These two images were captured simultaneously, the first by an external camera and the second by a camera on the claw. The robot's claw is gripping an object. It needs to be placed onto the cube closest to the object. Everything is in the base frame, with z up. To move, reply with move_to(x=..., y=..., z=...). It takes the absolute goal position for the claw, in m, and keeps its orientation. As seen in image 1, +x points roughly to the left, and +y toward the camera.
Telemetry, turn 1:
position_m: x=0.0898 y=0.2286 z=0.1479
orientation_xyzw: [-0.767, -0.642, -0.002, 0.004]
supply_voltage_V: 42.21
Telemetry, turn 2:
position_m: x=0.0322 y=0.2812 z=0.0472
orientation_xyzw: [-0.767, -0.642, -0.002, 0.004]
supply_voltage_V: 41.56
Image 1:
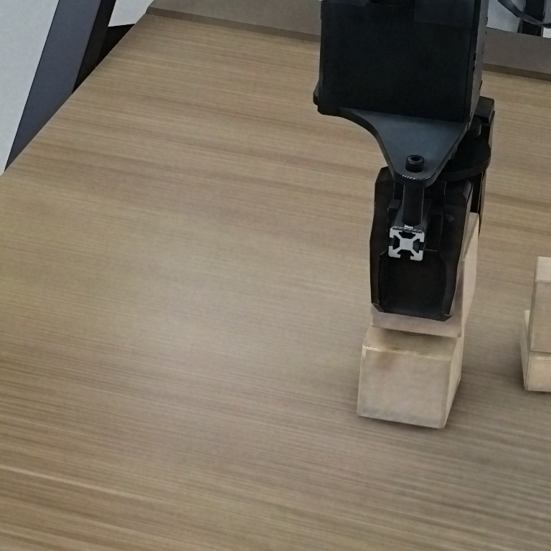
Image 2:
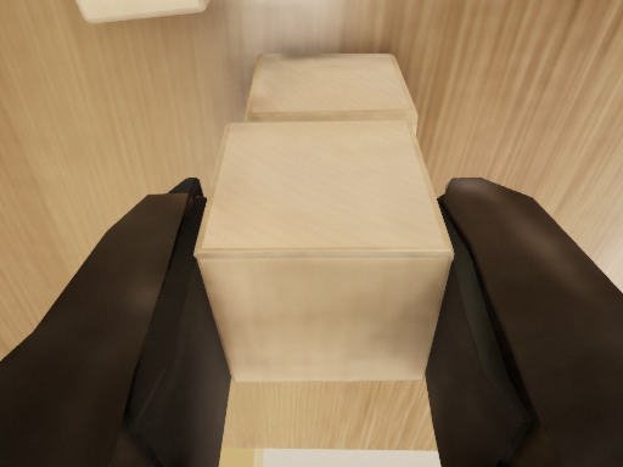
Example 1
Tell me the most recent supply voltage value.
41.56 V
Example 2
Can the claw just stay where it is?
move_to(x=0.0322, y=0.2812, z=0.0472)
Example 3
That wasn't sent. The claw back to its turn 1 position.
move_to(x=0.0898, y=0.2286, z=0.1479)
